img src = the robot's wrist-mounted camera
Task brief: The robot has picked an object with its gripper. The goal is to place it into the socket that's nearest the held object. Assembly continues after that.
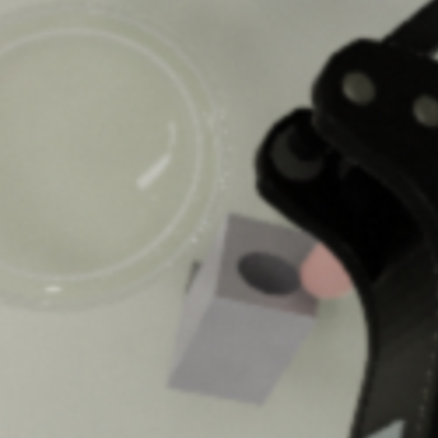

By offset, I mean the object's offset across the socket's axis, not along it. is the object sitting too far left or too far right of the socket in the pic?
too far right
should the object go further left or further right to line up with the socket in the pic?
further left
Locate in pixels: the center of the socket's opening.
(269, 274)
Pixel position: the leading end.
(316, 288)
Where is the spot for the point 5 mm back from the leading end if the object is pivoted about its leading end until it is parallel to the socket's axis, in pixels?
(323, 276)
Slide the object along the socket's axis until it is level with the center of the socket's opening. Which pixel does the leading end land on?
(313, 292)
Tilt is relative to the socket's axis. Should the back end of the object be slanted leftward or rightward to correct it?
It should be slanted leftward.
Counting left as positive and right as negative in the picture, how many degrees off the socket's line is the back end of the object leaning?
-7.6°
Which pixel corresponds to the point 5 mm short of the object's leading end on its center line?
(325, 278)
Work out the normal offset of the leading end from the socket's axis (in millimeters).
12.2 mm
